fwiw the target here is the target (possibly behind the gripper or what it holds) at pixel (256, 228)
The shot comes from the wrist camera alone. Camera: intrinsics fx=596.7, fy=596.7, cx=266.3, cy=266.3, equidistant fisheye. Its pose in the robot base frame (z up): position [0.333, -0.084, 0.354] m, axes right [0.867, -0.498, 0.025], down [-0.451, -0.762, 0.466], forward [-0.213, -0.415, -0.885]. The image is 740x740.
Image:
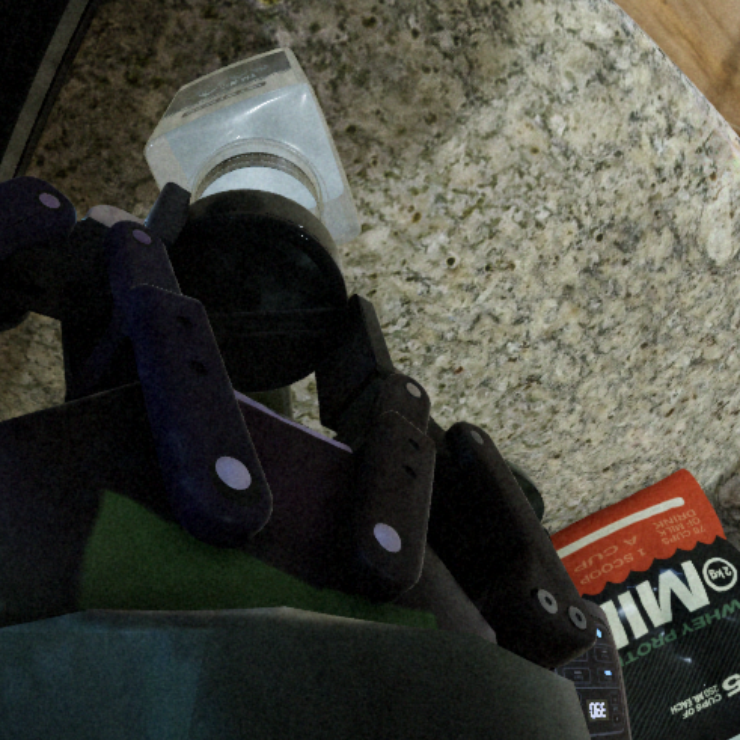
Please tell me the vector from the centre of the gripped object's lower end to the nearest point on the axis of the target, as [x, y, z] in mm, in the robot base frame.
[1.0, -4.6, 0.0]

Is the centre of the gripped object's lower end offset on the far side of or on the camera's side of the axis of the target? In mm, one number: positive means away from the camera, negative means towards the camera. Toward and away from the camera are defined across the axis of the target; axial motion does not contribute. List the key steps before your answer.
Leading end at [247, 278], target at [256, 228]
Gap along the axis ≈ 42.4 mm
Pushed straight on, it lands at [247, 219]
Its miss has a component of 9.0 px towards the camera
Scale that way ≈ 2.61 px/mm
Offset = 9.0 / 2.61 = 3.4 mm
Final answer: -3.4

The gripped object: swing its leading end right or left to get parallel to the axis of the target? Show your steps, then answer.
Leading end at [247, 278]
10 mm back along its center line: [245, 295]
If it were straight, that would be at [246, 295]
The difference has a component of 1.8 px left
At about 3.68 px/mm, that's 1.8 / 3.68 = 0.5 mm
Its rear end leans asin(0.5 / 10) = 3° that way, so its leading end points right
Final answer: Left

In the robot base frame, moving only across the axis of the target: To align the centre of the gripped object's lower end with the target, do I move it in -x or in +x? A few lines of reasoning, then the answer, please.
Move right ≈ 3.2 mm, along [0.87, -0.50, 0.00]
Move away from the camera ≈ 3.4 mm, along [-0.50, -0.87, 0.00]
x: 3.2 × 0.87 + 3.4 × -0.5 = 1.1 mm
Final answer: +x

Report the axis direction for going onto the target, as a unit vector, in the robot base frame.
[0.00, 0.00, -1.00]
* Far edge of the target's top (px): [257, 288]
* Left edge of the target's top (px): [187, 229]
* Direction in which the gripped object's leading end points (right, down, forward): [0.02, -0.46, 0.89]
